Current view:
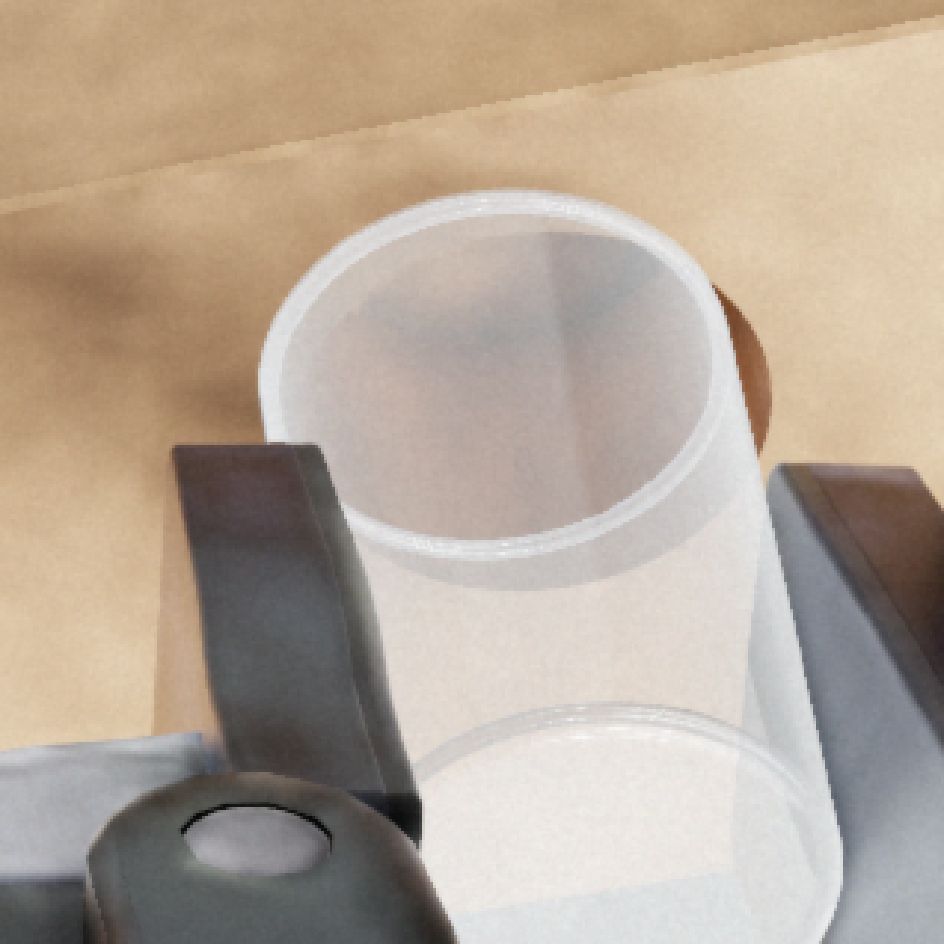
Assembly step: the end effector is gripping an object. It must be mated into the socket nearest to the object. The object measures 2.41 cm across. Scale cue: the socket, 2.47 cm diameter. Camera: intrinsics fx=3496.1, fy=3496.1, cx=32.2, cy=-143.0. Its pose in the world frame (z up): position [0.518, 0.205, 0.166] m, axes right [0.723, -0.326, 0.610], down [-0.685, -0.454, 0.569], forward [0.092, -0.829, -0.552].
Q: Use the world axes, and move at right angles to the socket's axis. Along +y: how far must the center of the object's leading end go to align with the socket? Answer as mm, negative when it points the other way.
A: -5
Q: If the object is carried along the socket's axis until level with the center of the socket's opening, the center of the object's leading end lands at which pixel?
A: (490, 348)
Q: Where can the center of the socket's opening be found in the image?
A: (534, 417)
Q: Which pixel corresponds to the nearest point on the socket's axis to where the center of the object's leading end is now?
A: (539, 445)
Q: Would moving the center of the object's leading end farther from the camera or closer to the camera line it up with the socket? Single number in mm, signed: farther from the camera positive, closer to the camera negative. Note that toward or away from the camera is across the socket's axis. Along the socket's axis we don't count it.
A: 5
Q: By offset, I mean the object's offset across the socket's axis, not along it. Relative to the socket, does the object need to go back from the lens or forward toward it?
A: Back from the lens, 5 mm.
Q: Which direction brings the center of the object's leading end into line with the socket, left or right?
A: right
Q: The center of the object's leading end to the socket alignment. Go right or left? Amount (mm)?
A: 2 mm right
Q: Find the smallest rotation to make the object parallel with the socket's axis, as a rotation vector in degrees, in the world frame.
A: [0, -1, 0]
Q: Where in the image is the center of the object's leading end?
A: (494, 375)
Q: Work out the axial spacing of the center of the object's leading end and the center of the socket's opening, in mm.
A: 2
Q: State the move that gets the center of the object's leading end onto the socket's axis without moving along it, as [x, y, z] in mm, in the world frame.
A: [-0.6, -4.7, 2.5]
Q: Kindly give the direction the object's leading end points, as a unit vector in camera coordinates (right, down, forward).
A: [-0.01, -0.53, 0.85]
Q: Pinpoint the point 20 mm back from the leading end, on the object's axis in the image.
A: (546, 659)
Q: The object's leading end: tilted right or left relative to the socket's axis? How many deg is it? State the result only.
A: 1° left
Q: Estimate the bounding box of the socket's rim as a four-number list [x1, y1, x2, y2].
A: [297, 231, 770, 590]
